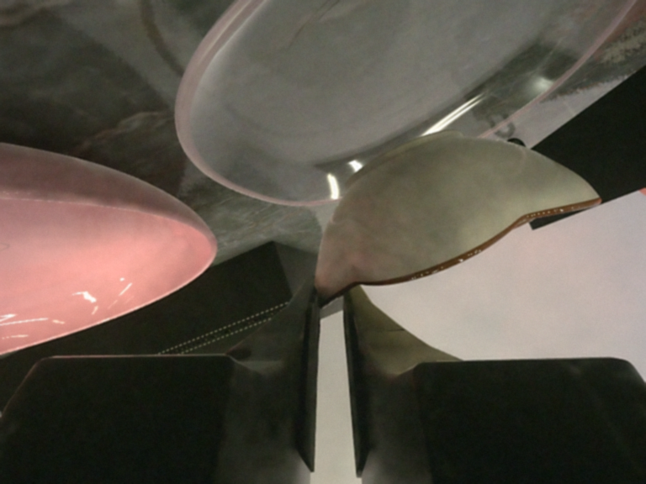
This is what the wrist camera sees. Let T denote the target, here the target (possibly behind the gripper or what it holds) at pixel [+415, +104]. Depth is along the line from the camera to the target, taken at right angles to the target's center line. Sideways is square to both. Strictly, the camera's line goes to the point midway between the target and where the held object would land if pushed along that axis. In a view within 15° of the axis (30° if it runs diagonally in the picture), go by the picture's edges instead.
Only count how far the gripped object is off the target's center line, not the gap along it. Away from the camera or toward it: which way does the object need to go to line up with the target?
toward
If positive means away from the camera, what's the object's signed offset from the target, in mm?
+20.8 mm
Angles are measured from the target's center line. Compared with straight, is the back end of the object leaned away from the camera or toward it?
Away from the camera
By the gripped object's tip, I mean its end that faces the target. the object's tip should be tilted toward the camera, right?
no
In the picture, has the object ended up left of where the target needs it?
Yes
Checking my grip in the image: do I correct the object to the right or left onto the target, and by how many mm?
Right, 13.6 mm
